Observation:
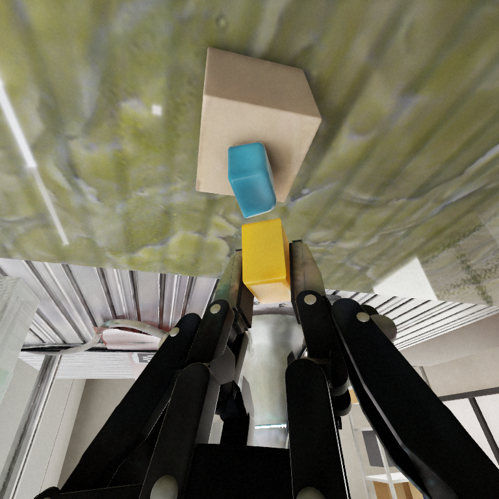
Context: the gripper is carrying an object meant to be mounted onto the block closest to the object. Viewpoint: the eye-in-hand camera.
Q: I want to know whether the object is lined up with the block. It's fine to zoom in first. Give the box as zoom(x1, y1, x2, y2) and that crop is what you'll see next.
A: zoom(200, 130, 370, 300)
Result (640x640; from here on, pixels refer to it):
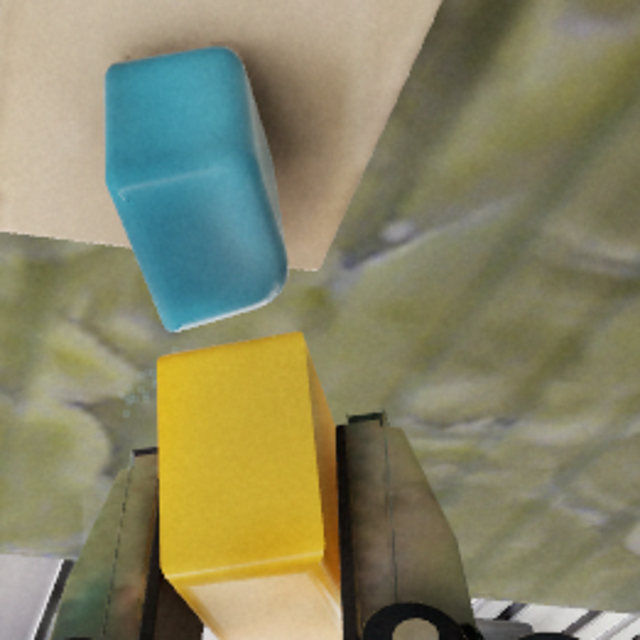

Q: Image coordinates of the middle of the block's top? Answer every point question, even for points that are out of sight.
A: (206, 257)

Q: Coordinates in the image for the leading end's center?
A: (254, 400)

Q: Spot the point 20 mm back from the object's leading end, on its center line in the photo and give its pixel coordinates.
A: (263, 532)

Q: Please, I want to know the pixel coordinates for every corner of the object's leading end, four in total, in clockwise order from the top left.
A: (151, 351), (301, 322), (342, 441), (218, 461)

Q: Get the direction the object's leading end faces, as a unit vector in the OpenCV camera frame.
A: [-0.03, -0.89, 0.46]

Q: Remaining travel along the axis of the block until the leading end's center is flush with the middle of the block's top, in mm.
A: 16.3 mm

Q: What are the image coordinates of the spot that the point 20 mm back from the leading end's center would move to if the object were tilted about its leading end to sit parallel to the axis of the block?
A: (268, 523)

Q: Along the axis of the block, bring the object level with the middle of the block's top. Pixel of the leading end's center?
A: (244, 313)

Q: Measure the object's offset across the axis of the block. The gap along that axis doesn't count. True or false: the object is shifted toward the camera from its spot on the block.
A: False

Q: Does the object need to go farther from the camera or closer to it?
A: Closer to the camera, by 12.3 mm.

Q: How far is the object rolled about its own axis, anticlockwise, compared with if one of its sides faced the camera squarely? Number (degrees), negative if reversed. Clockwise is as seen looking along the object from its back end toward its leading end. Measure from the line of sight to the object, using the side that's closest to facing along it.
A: +11

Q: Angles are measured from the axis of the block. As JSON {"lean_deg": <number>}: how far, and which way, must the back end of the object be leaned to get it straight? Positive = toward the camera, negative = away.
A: {"lean_deg": 7}

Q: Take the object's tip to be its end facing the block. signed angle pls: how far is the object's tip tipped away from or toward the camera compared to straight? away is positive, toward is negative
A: -7°

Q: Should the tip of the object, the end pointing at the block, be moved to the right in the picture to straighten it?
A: No

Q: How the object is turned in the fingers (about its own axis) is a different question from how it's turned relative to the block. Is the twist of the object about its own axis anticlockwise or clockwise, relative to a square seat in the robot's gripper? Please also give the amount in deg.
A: 0°

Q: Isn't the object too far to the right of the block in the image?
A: Yes

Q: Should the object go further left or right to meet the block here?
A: left

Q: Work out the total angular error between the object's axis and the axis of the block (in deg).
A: 8
